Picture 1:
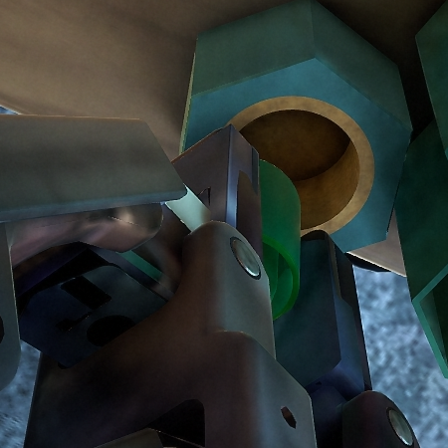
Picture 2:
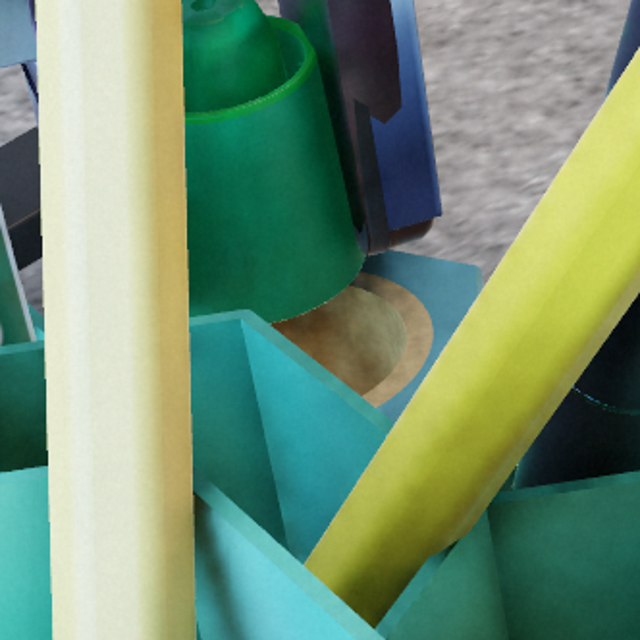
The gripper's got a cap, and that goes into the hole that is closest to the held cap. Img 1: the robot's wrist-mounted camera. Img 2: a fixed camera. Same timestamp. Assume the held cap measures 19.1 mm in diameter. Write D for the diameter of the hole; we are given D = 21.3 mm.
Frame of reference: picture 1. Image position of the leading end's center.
x=238, y=209
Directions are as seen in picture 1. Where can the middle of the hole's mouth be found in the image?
x=291, y=171
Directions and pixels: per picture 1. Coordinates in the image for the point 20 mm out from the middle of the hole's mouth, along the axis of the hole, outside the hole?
x=294, y=238
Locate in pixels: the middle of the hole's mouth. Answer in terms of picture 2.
x=284, y=351
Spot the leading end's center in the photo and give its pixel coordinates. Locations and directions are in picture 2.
x=259, y=266
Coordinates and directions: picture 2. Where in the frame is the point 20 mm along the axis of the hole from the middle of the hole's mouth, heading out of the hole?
x=244, y=154
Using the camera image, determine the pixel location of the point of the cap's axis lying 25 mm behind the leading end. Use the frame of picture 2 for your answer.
x=207, y=21
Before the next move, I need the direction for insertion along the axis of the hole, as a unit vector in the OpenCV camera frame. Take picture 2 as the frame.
[0.20, 0.83, 0.52]
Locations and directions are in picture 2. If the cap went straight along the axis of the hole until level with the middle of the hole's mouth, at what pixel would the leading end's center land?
x=265, y=294
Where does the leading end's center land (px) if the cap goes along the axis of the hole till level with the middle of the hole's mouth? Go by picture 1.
x=238, y=200
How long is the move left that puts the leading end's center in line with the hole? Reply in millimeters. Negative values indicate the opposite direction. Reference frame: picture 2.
-1
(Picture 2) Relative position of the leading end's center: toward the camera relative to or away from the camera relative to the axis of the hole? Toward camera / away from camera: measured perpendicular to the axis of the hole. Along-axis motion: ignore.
Away
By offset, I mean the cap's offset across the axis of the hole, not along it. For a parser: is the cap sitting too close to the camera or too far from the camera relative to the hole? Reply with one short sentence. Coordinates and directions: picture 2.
It is too far from the camera.
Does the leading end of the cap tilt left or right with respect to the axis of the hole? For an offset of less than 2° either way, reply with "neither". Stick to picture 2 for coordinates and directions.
neither
